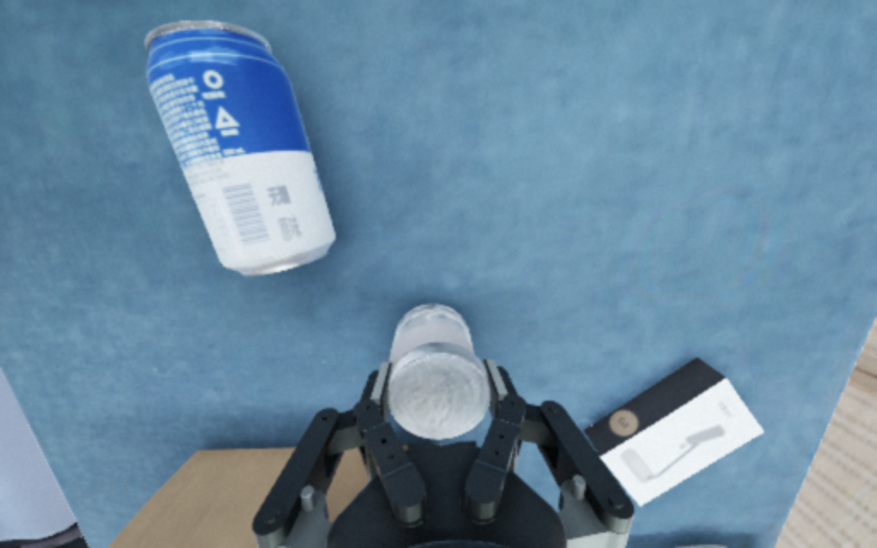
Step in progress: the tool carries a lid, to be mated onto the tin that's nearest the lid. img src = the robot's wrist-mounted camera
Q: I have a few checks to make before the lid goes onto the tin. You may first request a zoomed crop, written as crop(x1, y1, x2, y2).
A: crop(370, 270, 550, 450)
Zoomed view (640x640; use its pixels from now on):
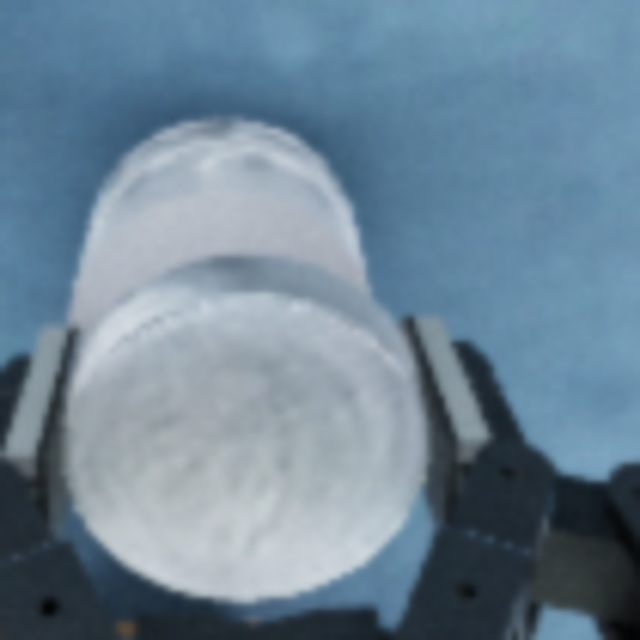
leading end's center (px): (244, 409)
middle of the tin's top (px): (221, 329)
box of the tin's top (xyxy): [71, 192, 373, 455]
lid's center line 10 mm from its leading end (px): (246, 447)
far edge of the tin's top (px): (222, 457)
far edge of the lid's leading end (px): (245, 551)
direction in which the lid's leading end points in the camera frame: [-0.03, -0.29, 0.96]
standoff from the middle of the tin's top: 19.3 mm
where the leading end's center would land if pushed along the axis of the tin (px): (243, 344)
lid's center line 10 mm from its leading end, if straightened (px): (245, 447)

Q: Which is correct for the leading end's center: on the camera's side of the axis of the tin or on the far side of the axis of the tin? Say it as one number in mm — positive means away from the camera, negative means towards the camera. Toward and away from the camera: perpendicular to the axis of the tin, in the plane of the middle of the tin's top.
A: 3.5

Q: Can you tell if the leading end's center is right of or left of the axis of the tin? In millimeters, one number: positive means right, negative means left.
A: 4.2

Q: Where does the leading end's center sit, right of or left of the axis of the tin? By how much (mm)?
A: right, 4.2 mm

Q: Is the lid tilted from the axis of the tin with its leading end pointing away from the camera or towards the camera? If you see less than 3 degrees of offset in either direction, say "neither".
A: neither
